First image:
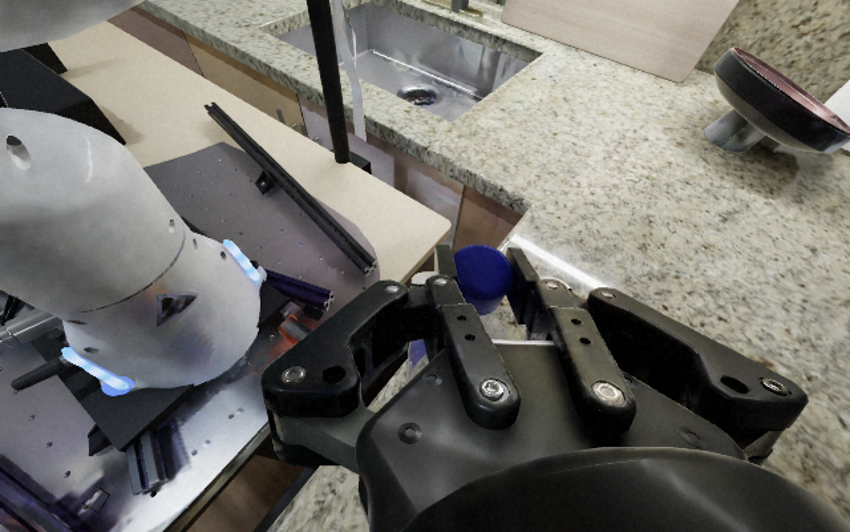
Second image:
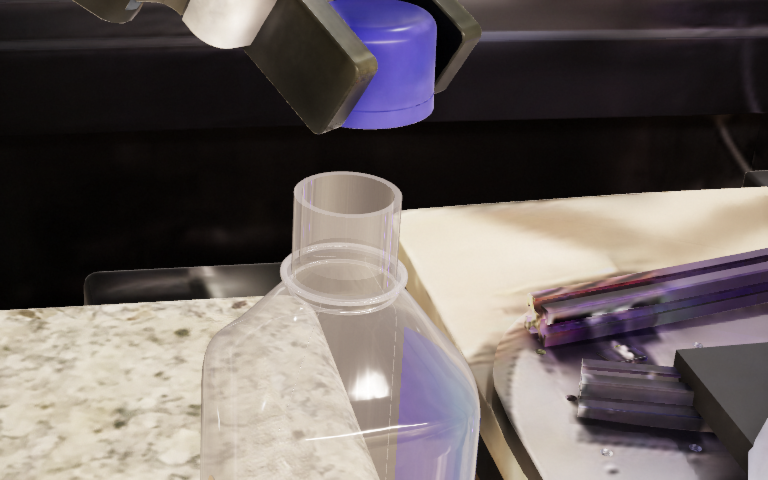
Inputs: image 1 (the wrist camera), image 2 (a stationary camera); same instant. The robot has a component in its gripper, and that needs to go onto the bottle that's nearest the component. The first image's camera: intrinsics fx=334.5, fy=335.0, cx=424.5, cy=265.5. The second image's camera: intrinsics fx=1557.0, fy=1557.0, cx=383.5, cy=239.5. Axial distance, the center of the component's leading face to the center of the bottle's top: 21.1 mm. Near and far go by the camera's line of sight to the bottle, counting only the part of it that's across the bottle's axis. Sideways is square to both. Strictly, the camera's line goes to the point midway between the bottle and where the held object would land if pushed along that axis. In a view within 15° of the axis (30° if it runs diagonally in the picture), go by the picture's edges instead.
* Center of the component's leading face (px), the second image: (367, 107)
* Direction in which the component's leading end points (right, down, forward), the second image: [-0.02, 0.91, 0.41]
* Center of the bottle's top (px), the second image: (348, 193)
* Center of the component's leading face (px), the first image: (474, 289)
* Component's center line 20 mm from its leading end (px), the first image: (481, 270)
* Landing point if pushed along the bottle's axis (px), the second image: (362, 191)
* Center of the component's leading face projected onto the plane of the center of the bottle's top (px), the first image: (467, 308)
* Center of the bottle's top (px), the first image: (474, 310)
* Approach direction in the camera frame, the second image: [-0.06, 0.89, 0.45]
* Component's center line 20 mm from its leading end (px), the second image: (368, 21)
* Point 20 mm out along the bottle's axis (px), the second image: (352, 113)
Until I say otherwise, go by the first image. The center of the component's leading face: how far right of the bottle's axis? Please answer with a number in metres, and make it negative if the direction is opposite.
-0.0038
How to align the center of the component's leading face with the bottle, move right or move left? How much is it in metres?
Right, 0.0038 m
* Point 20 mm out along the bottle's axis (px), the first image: (480, 293)
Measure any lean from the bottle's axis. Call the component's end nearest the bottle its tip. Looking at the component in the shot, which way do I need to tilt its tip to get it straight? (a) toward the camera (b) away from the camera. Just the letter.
a
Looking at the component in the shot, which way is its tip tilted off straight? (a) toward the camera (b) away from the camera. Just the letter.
b
